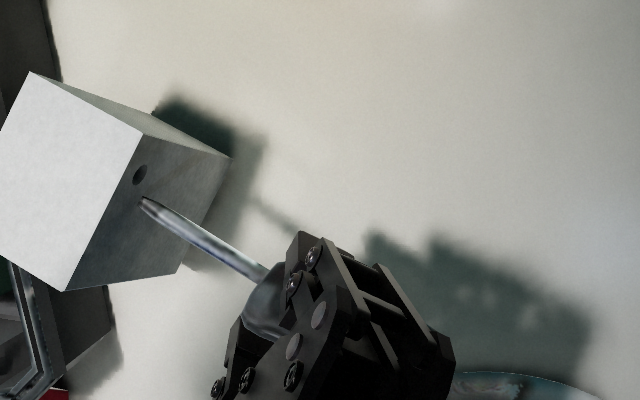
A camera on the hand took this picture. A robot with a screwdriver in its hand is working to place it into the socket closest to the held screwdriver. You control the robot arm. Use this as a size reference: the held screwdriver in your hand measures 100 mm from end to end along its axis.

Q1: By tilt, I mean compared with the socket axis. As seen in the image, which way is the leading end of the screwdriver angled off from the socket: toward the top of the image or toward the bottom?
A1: top
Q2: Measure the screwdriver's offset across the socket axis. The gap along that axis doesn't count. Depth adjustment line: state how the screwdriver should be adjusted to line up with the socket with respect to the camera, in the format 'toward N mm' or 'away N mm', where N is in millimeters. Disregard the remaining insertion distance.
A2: toward 6.2 mm
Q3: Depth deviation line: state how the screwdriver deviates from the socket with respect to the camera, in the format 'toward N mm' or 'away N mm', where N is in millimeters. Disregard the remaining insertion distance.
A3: away 6.2 mm
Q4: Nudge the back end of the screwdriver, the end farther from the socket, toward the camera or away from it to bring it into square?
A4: Toward the camera
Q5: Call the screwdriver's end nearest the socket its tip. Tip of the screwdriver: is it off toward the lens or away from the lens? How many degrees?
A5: Toward the lens, 14°
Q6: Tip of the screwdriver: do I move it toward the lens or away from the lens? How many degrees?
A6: Away from the lens, 14°
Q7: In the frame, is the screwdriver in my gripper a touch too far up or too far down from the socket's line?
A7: down
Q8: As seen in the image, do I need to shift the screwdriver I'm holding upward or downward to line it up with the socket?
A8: upward
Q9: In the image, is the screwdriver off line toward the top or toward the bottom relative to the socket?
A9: Toward the bottom
